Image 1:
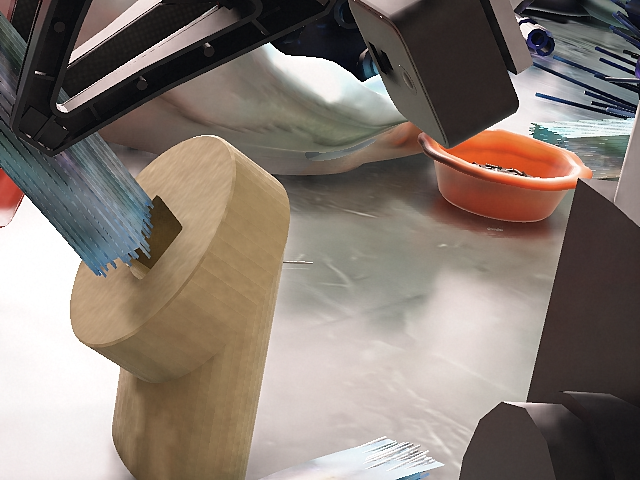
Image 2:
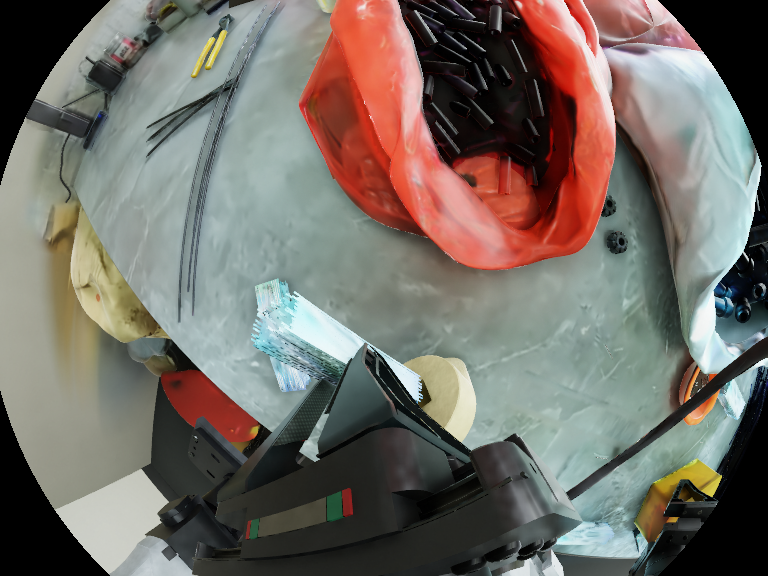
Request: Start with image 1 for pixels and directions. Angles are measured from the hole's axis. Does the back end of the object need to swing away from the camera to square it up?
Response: Yes

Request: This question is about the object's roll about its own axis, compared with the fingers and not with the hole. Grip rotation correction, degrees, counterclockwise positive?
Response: +22°

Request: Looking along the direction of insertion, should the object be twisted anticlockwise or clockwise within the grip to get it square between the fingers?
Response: anticlockwise

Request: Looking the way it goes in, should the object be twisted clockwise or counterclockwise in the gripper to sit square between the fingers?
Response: It should be twisted counterclockwise in the gripper.

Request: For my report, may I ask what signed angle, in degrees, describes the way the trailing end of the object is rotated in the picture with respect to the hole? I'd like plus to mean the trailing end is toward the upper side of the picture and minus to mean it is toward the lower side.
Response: +15°

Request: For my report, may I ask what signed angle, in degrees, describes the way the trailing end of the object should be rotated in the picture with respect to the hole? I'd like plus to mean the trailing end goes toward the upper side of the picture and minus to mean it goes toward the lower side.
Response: -15°

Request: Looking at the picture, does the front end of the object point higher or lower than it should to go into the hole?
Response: lower

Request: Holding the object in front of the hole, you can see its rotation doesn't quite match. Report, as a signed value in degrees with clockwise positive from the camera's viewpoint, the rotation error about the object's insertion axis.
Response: +23 degrees

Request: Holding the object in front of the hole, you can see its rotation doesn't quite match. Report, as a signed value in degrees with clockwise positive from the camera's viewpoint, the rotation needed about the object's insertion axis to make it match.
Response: -23 degrees

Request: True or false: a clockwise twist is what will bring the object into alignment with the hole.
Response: False

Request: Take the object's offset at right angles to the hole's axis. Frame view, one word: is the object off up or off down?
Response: down

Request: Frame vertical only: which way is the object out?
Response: Toward the bottom
